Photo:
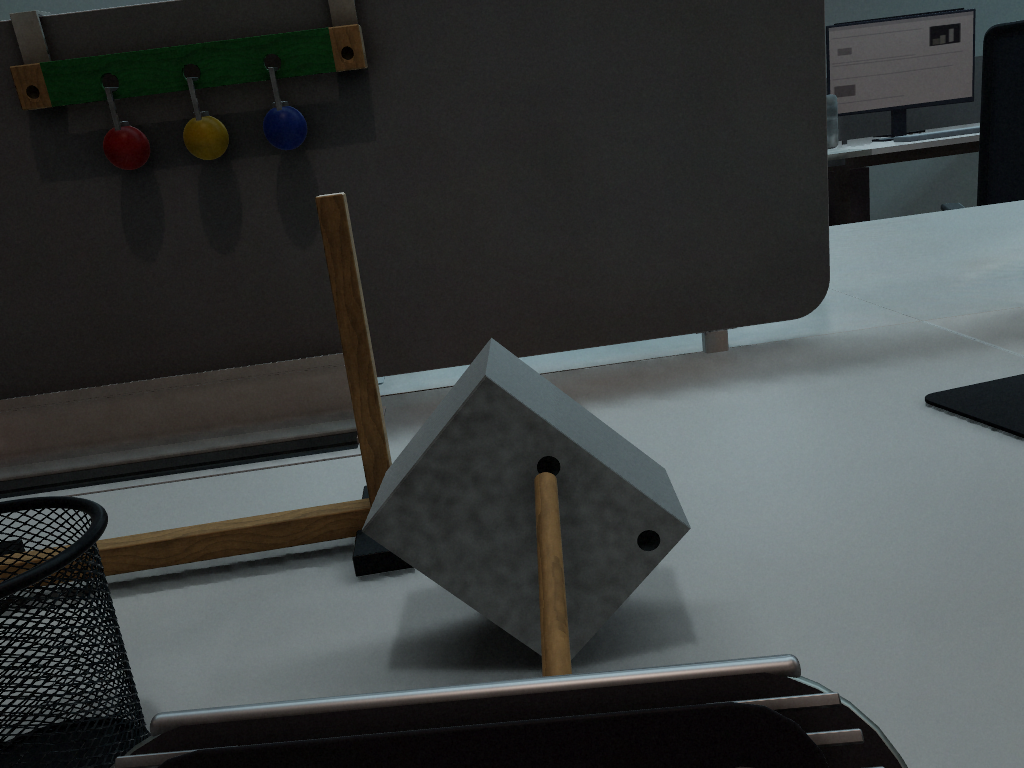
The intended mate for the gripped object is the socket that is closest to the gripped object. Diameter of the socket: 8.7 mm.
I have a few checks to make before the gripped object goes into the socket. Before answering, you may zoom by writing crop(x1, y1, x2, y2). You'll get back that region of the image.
crop(490, 430, 610, 550)
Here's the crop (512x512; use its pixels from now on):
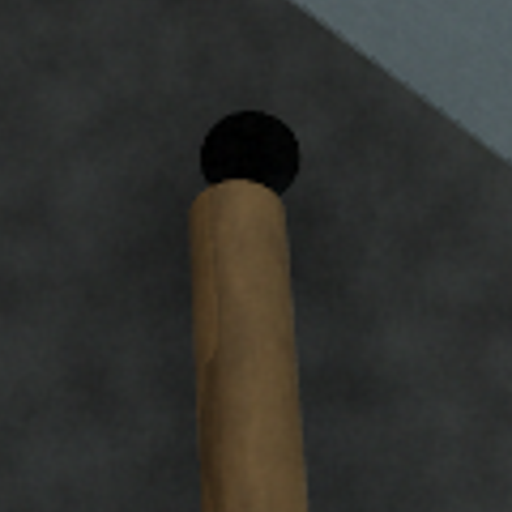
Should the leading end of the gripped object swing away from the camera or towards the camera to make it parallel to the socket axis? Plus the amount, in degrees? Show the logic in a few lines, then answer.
If it were straight, the gripped object would be seen about 22° from end-on
It's seen about 39° from end-on
Its tail end leans 39 - 22 = 17° away from the camera, so its leading end points towards the camera
Final answer: away, 17 degrees
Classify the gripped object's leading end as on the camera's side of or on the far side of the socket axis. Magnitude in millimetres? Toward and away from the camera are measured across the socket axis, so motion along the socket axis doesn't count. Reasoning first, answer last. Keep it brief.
Leading end at (236, 209), socket at (250, 158)
Gap along the axis ≈ 18.3 mm
Pushed straight in, it lands at (231, 130)
Its miss has a component of 28.6 px towards the camera
Scale that way ≈ 10.78 px/mm
Offset = 28.6 / 10.78 = 2.7 mm
Final answer: camera's side, 2.7 mm
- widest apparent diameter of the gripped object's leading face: 97 px
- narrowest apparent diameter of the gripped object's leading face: 76 px
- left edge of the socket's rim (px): (200, 161)
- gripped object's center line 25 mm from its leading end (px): (248, 415)
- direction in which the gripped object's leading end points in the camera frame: [-0.01, -0.54, 0.84]
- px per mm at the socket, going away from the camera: 10.8
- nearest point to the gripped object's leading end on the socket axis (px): (256, 238)
